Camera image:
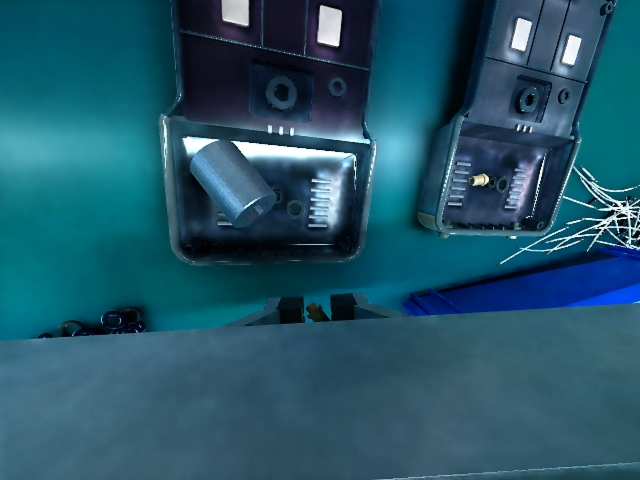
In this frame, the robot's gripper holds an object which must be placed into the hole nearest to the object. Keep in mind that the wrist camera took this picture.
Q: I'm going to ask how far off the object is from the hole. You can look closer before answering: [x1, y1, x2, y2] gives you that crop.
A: [180, 180, 370, 370]
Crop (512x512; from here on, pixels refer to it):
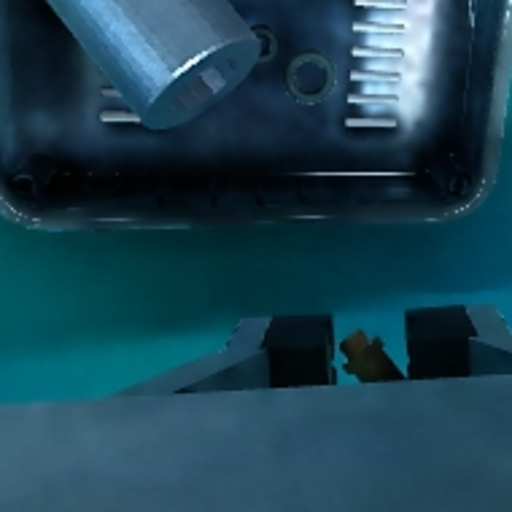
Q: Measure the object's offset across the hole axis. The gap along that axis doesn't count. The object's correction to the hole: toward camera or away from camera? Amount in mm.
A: Toward camera, 10.3 mm.
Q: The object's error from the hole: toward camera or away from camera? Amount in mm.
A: Away from camera, 10.3 mm.
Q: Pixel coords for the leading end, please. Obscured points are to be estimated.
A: (348, 336)
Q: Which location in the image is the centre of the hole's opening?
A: (205, 85)
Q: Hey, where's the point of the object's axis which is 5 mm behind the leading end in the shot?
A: (367, 360)
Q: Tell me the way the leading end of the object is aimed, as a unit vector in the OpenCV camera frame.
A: [-0.64, -0.76, 0.13]
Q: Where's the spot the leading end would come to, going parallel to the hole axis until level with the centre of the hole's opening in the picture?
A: (182, 126)
